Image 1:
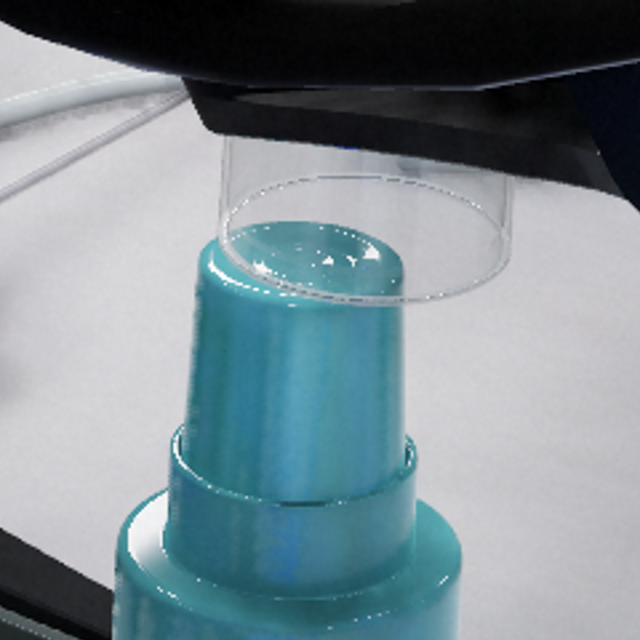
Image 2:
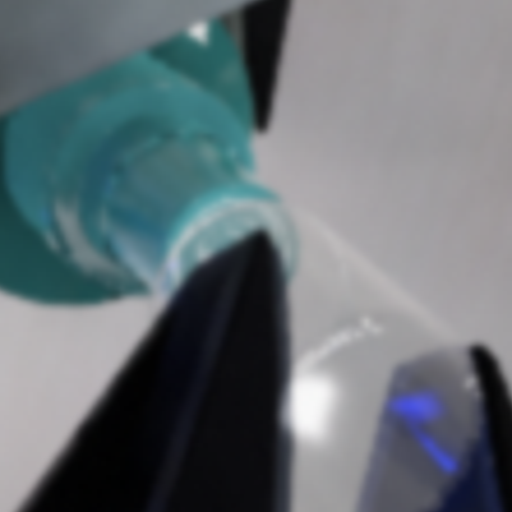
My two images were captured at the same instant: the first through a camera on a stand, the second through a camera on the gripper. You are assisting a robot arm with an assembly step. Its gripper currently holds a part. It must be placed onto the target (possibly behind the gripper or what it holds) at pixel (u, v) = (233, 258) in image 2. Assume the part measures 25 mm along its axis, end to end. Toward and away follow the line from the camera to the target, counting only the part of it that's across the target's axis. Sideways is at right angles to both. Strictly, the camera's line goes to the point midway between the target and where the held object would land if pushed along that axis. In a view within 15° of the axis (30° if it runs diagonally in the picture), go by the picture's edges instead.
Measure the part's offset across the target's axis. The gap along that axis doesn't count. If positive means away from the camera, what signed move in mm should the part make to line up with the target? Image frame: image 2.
-3.8 mm
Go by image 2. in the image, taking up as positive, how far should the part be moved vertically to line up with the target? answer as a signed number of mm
+2.1 mm
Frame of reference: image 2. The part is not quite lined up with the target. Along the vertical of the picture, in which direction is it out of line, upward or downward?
Downward
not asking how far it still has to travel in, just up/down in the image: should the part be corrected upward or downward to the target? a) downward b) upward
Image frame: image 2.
b
